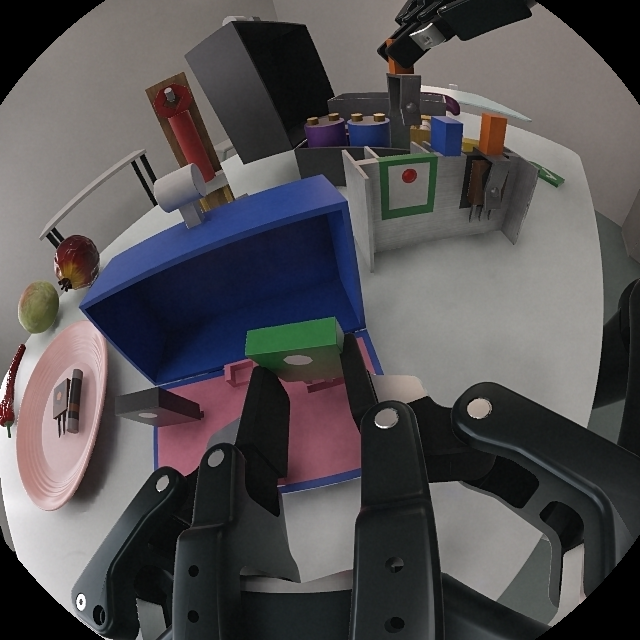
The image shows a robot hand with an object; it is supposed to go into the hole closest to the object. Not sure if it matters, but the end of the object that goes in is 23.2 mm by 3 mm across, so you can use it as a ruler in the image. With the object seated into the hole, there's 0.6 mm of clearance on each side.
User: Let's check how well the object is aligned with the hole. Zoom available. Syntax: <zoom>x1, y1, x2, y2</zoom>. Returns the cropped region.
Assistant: <zoom>260, 290, 390, 420</zoom>
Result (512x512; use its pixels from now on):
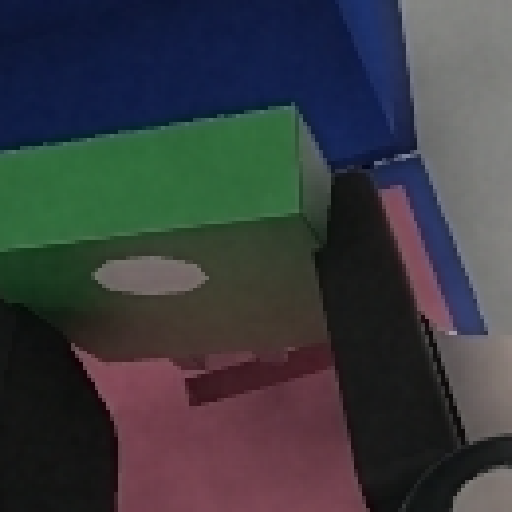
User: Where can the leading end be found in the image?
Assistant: [281, 358]
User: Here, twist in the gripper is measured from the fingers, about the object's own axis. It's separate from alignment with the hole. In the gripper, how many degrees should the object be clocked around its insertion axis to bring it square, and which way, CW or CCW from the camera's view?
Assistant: 13° CCW
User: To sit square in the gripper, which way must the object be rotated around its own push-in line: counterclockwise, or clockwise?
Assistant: It must be rotated counterclockwise, by 13 degrees.
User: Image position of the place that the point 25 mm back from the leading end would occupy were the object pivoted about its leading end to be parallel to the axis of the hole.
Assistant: [248, 270]
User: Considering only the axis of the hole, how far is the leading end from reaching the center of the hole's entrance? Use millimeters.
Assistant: 3 mm
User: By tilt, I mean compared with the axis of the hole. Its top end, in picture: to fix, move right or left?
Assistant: right
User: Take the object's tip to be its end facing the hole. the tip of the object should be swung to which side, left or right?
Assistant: left
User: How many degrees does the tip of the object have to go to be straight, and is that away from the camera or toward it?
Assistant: 4°, toward the camera
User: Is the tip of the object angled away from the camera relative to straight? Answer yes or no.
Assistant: yes
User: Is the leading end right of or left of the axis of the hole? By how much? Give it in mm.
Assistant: 0 mm
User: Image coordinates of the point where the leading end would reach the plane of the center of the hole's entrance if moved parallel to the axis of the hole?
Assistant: [284, 366]
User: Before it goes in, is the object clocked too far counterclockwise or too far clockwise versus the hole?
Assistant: clockwise
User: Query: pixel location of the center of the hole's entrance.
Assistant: [282, 367]
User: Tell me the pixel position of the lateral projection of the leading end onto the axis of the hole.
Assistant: [279, 359]
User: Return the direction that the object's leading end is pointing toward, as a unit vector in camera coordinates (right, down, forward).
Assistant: [0.28, 0.45, 0.85]
